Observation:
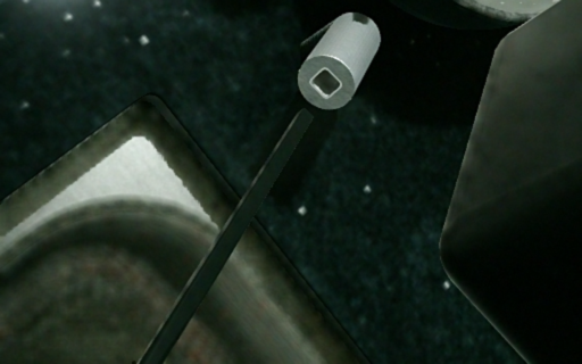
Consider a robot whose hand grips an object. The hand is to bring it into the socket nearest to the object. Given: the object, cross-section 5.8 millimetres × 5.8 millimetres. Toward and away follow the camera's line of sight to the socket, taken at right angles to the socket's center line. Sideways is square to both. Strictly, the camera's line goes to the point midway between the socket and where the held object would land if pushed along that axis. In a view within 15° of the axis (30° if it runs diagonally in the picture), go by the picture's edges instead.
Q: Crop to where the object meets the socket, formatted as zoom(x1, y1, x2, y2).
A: zoom(240, 30, 360, 150)
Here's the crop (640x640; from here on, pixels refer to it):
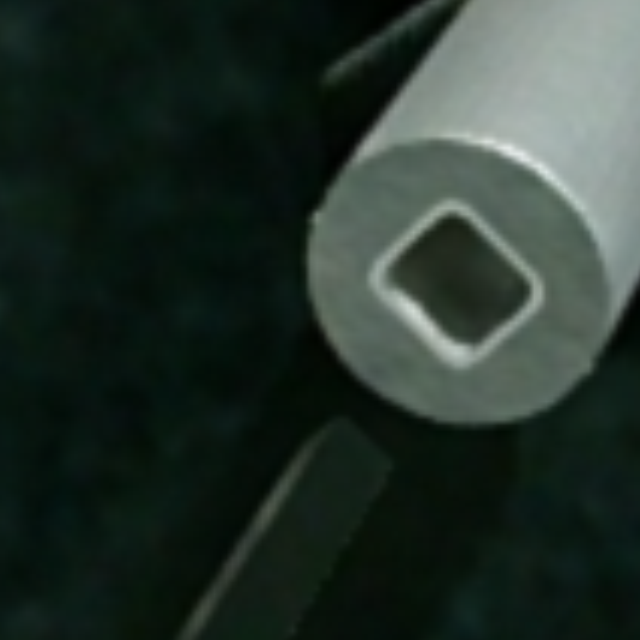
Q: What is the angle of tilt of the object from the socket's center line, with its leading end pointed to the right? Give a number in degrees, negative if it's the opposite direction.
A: 0
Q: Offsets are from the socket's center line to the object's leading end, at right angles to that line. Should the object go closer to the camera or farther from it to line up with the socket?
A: Closer
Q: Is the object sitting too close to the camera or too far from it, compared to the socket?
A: Too far
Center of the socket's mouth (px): [456, 285]
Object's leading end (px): [348, 454]
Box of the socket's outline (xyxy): [372, 204, 541, 364]
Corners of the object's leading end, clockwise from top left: [296, 449], [346, 405], [400, 460], [350, 502]
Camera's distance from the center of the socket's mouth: 28.1 cm
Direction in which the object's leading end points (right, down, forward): [0.30, -0.54, 0.79]
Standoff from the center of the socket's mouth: 23 mm
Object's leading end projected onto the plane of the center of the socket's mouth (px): [434, 319]
